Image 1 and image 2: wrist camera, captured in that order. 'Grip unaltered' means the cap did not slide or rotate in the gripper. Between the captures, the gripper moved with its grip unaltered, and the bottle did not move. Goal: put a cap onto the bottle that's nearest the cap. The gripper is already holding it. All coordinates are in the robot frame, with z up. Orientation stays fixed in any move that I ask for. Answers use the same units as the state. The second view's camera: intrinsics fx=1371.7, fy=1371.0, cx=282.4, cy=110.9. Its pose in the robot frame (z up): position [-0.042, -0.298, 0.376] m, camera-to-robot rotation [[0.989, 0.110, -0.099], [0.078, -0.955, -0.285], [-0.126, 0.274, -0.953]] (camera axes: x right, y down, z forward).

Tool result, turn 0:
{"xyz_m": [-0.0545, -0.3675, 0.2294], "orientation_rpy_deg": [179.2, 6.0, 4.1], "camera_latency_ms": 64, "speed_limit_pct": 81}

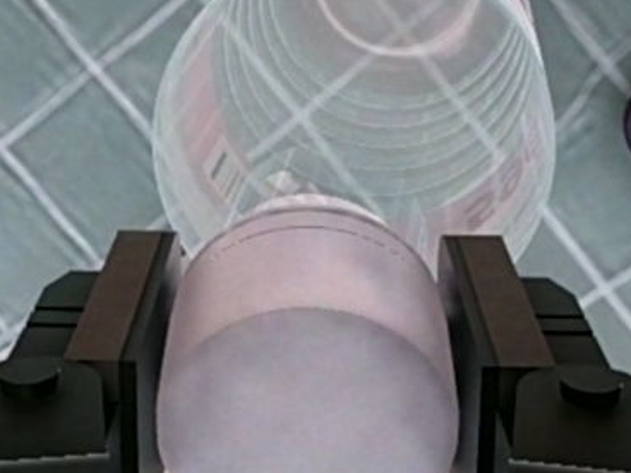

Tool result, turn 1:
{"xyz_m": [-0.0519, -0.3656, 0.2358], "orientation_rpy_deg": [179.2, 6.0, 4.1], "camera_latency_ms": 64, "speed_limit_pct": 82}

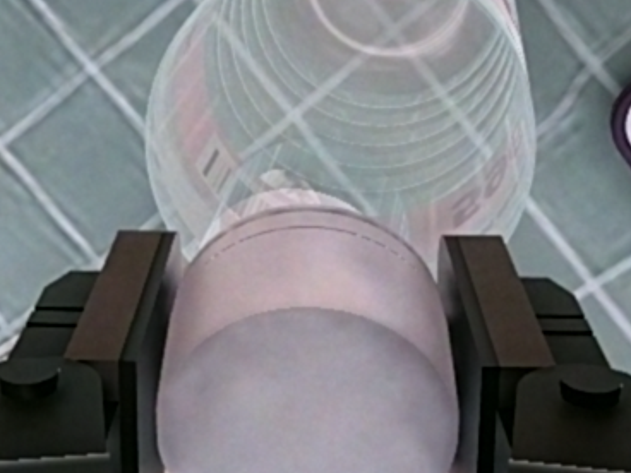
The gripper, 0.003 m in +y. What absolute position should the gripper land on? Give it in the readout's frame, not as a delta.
[-0.0519, -0.3626, 0.2358]
